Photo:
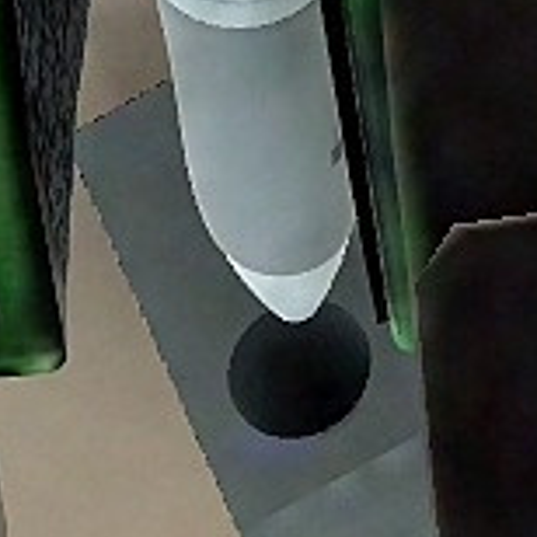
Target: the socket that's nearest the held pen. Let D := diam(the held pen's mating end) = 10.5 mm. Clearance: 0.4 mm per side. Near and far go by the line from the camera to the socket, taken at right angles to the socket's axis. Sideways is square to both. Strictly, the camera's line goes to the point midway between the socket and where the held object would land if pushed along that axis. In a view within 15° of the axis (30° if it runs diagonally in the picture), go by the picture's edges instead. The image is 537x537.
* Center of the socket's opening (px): (299, 367)
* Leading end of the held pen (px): (295, 300)
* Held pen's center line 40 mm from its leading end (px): (255, 31)
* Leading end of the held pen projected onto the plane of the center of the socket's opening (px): (351, 381)
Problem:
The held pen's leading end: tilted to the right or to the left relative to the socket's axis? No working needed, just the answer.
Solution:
Left
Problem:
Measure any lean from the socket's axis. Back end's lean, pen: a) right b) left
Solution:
a
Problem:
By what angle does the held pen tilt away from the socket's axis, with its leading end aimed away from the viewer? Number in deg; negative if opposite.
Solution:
11
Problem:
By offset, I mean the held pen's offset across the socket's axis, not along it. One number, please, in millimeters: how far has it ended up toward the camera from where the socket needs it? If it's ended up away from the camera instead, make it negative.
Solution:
+3.5 mm
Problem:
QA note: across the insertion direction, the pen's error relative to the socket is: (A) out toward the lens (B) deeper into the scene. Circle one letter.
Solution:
A
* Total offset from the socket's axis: 4.4 mm
